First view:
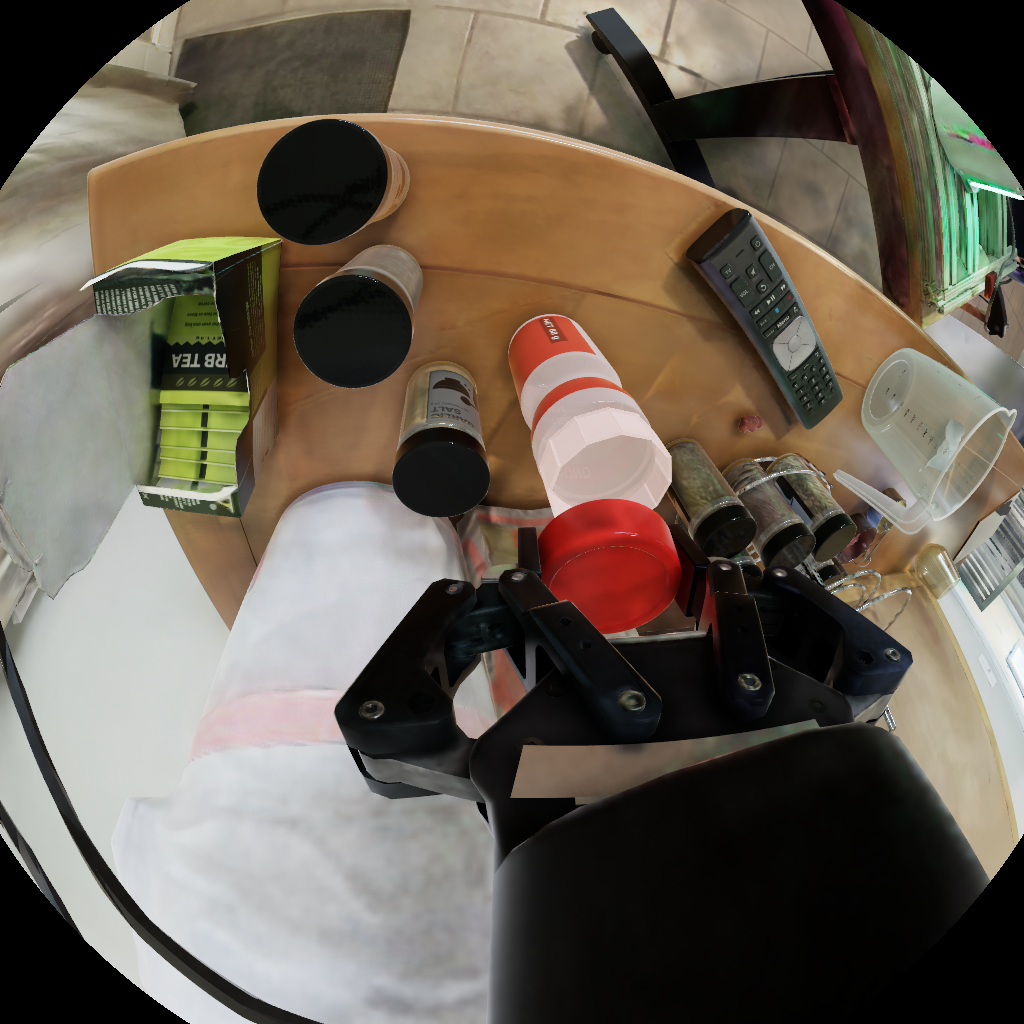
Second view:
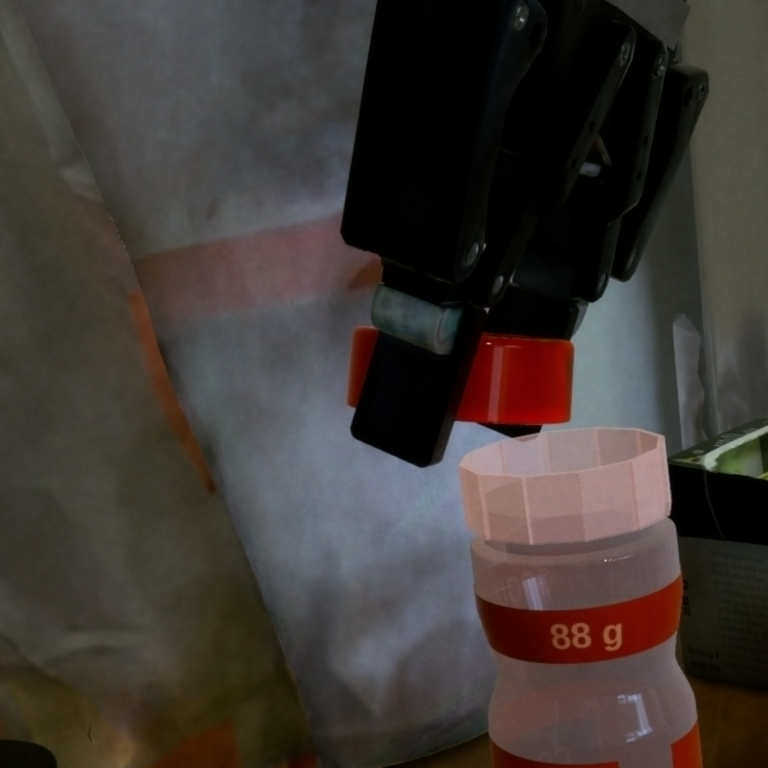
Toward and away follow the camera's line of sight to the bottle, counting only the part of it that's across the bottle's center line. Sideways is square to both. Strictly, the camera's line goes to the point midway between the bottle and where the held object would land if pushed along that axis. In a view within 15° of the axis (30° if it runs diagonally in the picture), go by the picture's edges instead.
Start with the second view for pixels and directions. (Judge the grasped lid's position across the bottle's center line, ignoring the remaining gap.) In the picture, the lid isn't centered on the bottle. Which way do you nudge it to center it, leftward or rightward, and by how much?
Rightward, 23.1 mm
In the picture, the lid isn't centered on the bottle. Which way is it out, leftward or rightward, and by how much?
Leftward, 23.1 mm
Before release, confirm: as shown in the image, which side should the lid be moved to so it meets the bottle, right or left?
Right
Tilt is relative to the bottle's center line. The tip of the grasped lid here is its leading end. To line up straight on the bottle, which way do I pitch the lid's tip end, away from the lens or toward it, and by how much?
Away from the lens, 6°
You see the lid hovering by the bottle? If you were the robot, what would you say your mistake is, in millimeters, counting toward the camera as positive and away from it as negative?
-13.0 mm
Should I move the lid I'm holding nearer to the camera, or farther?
I should move it nearer.
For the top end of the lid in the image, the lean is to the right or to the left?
right
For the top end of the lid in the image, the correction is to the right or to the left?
left
